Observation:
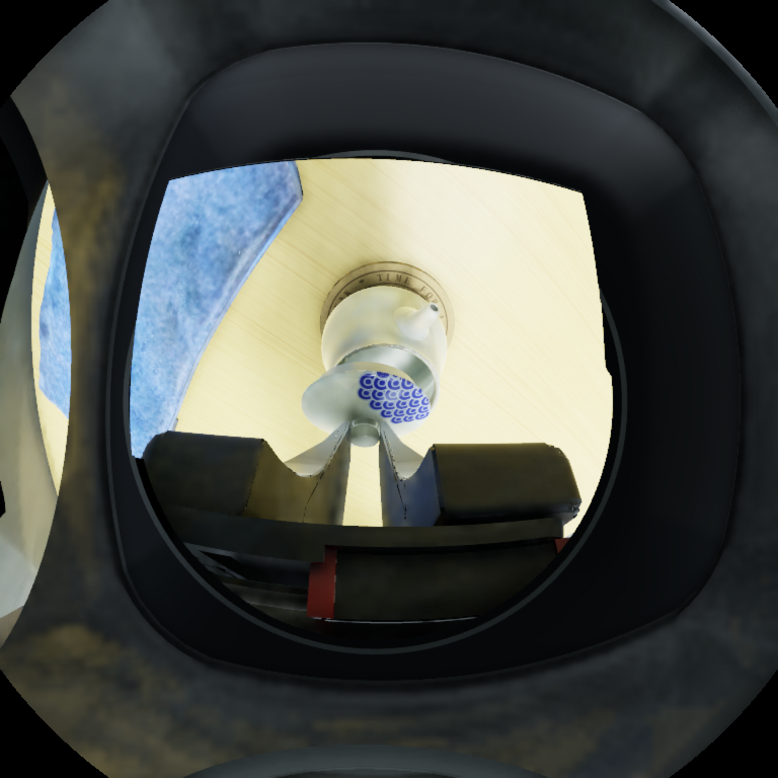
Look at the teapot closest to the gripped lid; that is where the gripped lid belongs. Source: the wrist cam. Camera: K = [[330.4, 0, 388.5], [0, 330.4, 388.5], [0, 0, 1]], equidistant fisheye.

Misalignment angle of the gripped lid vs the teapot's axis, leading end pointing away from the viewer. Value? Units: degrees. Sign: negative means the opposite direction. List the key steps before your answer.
If it were straight, the gripped lid would be seen about 37° from end-on
It's seen about 56° from end-on
Its back end leans 56 - 37 = 19° away from the viewer, so its leading end points toward the viewer
So: -19
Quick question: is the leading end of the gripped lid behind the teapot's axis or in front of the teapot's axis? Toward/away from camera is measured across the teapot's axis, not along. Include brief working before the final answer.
Leading end at [366, 392], teapot at [384, 393]
Gap along the axis ≈ 11.8 mm
Pushed straight in, it lands at [367, 379]
Its miss has a component of 13.8 px toward the viewer
Scale that way ≈ 1.48 px/mm
Offset = 13.8 / 1.48 = 9.3 mm
So: in front
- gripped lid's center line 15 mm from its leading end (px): [365, 418]
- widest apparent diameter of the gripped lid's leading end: 101 px
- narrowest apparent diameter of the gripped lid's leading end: 58 px
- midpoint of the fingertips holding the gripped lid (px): [364, 418]
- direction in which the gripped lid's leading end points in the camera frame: [0.00, -0.82, 0.58]
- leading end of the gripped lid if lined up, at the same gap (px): [384, 407]
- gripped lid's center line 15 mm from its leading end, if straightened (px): [365, 411]
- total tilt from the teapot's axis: 18°
